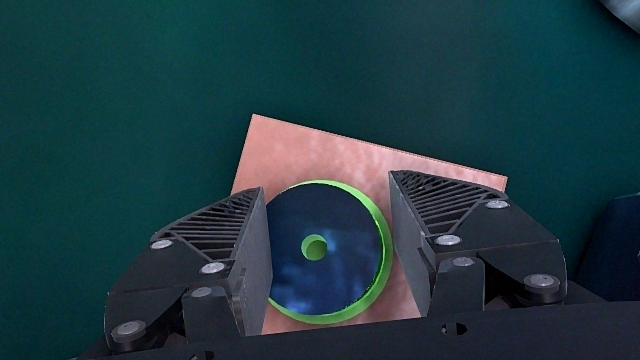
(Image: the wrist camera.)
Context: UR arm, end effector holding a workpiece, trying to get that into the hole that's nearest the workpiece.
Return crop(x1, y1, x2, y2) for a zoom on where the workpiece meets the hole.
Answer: crop(170, 130, 400, 360)
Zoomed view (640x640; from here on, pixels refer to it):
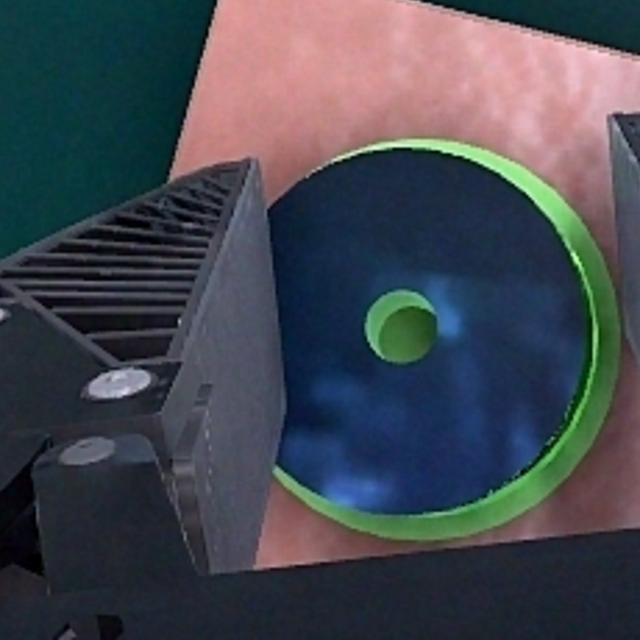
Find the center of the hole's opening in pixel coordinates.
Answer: [419, 337]
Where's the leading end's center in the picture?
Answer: [412, 339]
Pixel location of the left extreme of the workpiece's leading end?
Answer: [243, 339]
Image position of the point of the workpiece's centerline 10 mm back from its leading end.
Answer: [404, 330]
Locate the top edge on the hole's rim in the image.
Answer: [419, 160]
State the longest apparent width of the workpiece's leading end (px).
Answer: 343 px
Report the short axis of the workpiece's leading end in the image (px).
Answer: 336 px
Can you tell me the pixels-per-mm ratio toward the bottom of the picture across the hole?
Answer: 8.2
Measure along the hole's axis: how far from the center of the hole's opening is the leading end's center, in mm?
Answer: Unclear from nearly end-on: about 0 to 12 mm. A look from the side would settle it.
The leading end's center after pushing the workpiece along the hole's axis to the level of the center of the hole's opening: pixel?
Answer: [414, 338]
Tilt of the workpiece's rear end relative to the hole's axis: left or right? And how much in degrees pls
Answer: left, 1 deg
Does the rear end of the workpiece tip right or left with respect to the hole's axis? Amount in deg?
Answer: left, 1 deg
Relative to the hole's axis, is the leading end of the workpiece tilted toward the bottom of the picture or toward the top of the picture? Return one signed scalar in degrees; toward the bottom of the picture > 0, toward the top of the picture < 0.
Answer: 8
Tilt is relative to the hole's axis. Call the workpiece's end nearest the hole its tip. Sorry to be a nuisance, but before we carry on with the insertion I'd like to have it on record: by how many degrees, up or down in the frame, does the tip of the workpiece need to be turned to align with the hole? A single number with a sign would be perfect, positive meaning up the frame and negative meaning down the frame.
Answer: +8°
